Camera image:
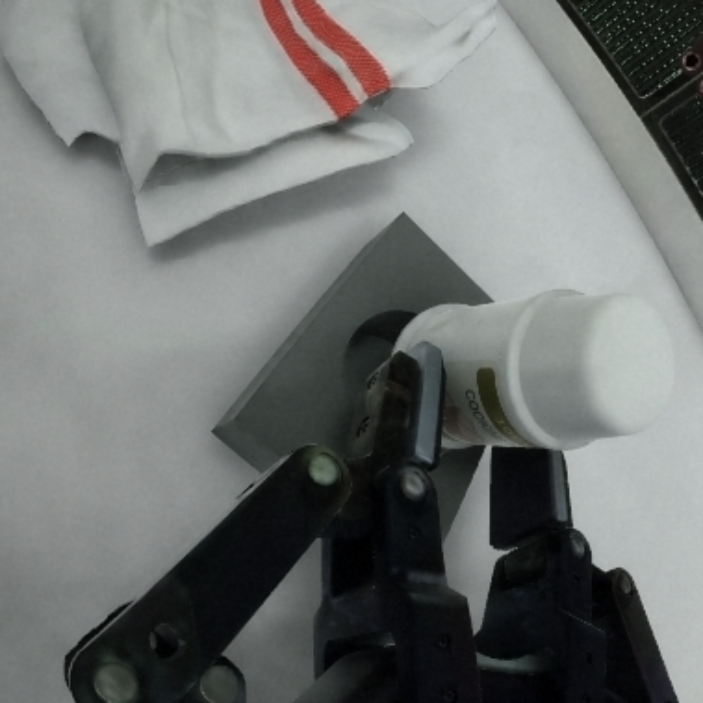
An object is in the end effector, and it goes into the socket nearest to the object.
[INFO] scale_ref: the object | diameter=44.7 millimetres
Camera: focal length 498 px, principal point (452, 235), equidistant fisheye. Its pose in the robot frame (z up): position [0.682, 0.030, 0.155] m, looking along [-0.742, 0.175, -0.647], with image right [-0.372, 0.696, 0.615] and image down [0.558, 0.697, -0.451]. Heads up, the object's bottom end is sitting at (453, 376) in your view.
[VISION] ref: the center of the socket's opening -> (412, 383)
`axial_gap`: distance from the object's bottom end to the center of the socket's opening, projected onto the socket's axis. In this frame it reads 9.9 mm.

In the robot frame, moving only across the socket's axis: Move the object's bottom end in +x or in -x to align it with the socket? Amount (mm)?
5.2 mm +x
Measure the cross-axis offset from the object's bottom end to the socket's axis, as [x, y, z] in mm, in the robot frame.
[5.2, -6.6, 0.0]
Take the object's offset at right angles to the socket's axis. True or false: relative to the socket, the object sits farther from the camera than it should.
True
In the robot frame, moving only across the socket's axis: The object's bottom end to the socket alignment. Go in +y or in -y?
-y
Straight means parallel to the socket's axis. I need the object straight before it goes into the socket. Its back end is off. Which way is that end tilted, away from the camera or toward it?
Toward the camera.
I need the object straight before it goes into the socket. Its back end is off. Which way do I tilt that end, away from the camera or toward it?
Away from the camera.
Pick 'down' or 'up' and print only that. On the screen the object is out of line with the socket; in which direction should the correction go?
up
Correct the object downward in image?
No
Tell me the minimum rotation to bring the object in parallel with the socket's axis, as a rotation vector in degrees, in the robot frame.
[2, -15, 0]
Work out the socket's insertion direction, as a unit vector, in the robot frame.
[0.00, 0.00, -1.00]
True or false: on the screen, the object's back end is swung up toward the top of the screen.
False
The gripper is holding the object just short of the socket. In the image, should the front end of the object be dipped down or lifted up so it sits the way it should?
down
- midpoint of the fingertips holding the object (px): (466, 397)
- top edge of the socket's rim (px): (383, 311)
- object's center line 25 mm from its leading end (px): (503, 372)
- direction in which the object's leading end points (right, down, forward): [-0.53, 0.27, 0.81]
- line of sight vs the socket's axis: 37 degrees
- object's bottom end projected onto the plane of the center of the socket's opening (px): (434, 383)
